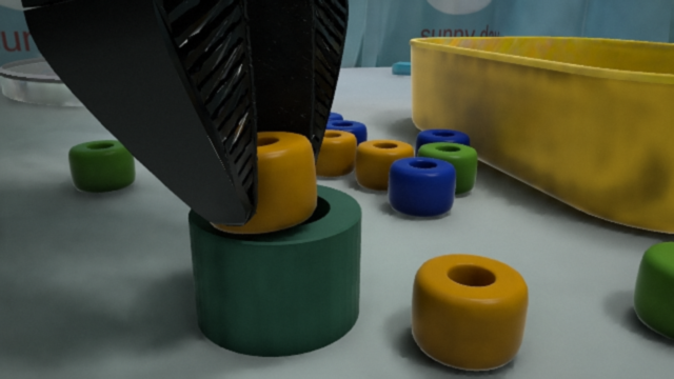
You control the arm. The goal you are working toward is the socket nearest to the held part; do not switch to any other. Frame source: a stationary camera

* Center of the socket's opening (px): (276, 207)
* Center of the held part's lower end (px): (263, 216)
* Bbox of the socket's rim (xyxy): [221, 190, 330, 228]
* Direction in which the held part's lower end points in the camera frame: [0.07, 0.95, 0.30]
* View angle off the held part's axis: 71°
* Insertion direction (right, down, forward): [-0.01, 0.95, 0.32]
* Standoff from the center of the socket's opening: 1.3 mm
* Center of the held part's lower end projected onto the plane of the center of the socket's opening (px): (263, 221)
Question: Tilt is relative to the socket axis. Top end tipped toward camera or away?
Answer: away
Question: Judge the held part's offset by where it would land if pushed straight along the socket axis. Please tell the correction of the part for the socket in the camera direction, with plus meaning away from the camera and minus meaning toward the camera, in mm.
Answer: +9.3 mm
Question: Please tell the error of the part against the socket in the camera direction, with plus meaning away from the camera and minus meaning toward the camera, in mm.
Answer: -9.3 mm
